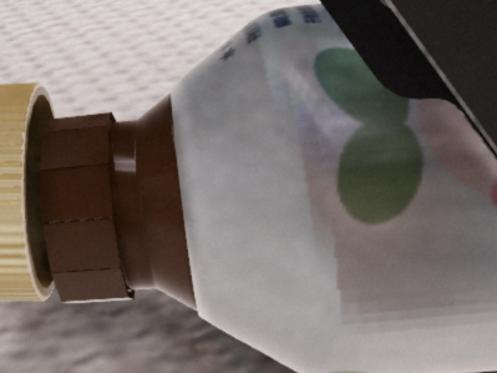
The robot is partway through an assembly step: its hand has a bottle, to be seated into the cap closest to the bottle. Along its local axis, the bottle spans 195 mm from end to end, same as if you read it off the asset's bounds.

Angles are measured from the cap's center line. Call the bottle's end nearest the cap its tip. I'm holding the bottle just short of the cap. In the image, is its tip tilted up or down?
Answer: Down
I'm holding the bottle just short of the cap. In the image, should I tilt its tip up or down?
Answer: Up
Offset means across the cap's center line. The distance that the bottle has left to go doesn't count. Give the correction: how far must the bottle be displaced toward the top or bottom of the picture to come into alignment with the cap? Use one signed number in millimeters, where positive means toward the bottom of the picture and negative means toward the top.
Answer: -3.7 mm
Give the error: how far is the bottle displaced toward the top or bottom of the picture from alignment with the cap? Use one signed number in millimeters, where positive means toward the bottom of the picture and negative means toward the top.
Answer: +3.7 mm
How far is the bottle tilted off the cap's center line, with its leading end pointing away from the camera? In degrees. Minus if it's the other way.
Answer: +1.0
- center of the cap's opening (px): (45, 189)
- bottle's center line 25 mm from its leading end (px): (202, 197)
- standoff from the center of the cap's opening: 2.3 mm
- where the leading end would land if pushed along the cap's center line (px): (47, 210)
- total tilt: 4.3 degrees
